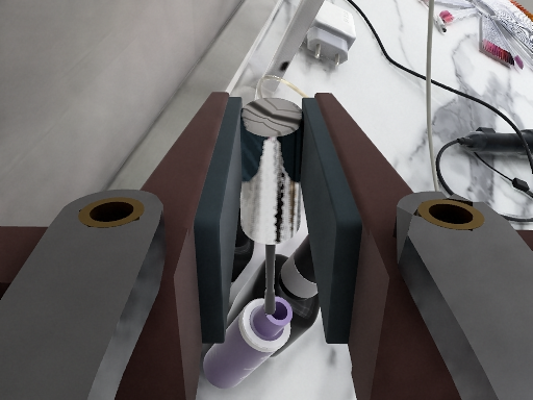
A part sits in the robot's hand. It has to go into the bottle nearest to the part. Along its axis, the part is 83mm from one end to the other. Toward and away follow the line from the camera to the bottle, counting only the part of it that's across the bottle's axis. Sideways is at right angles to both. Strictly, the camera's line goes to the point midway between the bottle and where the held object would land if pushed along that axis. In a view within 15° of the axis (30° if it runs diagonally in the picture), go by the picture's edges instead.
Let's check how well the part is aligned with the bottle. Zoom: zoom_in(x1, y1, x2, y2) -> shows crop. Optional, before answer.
zoom_in(210, 220, 330, 340)
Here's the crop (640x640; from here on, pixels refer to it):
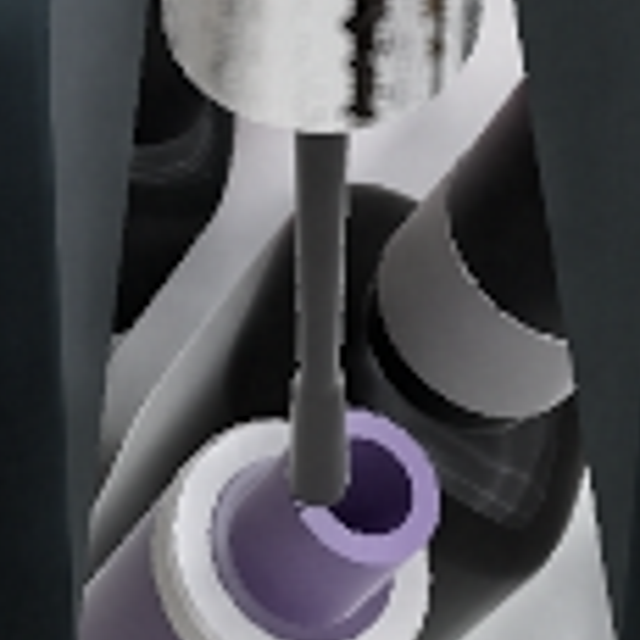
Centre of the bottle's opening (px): [365, 485]
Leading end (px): [318, 481]
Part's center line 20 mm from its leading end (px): [319, 310]
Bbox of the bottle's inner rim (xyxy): [315, 436, 413, 536]
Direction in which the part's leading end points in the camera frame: [0.00, 0.68, 0.73]
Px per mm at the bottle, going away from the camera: 12.3
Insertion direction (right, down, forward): [-0.39, 0.59, 0.71]

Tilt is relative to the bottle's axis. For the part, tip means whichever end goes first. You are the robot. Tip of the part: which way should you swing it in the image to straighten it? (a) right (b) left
b

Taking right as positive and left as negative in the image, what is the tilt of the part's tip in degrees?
20°

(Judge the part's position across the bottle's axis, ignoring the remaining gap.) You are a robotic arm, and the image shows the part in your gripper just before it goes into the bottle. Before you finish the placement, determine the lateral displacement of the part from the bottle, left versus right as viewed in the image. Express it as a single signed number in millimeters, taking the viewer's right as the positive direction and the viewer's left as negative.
-2.4 mm

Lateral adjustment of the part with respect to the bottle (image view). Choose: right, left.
Right

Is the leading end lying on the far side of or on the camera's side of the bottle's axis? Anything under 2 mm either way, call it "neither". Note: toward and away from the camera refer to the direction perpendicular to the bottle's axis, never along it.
Camera's side

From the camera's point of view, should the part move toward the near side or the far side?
Toward the far side.
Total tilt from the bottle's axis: 23°
